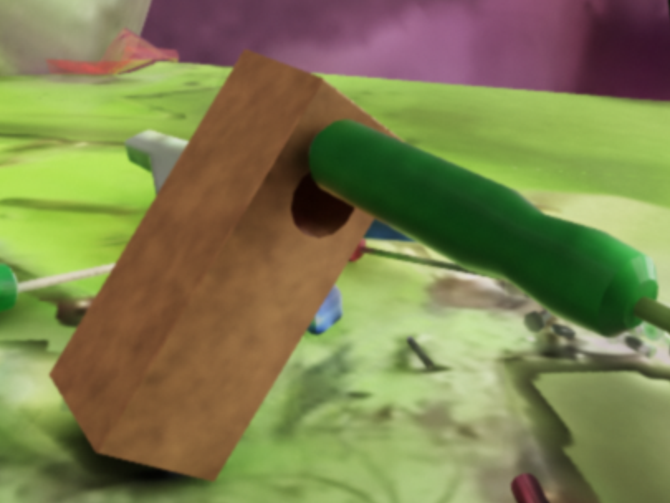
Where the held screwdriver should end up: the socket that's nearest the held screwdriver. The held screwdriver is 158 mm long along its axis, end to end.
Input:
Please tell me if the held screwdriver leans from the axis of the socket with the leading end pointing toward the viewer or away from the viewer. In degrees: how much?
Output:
Toward, 1°
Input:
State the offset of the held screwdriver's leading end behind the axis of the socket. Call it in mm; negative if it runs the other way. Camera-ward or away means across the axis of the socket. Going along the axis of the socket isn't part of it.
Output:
-7.0
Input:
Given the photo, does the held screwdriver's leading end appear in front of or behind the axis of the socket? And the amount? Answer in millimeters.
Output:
In front, 7.0 mm
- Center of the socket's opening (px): [324, 201]
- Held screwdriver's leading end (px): [327, 149]
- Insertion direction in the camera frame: [-0.56, -0.36, 0.75]
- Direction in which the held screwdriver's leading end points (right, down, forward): [-0.57, -0.36, 0.74]
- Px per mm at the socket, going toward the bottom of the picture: 4.2
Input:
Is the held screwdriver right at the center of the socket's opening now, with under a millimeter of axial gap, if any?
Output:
Yes
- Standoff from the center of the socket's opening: 0.5 mm
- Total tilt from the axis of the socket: 1°
